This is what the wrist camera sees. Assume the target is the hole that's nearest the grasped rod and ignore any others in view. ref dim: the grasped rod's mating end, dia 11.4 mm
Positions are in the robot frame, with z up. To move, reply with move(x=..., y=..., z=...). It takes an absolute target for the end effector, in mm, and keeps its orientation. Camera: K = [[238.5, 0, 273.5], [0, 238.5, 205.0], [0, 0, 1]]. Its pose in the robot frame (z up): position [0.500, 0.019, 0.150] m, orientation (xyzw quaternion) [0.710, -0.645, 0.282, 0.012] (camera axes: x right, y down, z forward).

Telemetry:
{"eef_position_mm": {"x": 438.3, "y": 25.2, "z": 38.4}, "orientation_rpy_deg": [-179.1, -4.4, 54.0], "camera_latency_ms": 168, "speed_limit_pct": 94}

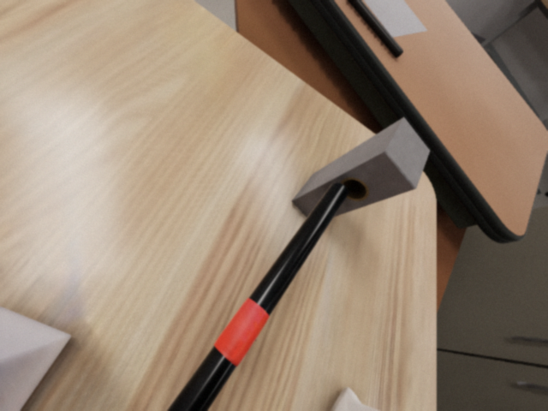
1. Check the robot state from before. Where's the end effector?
{"x": 438.3, "y": 25.2, "z": 38.4}
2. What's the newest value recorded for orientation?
[-179.1, -4.4, 54.0]
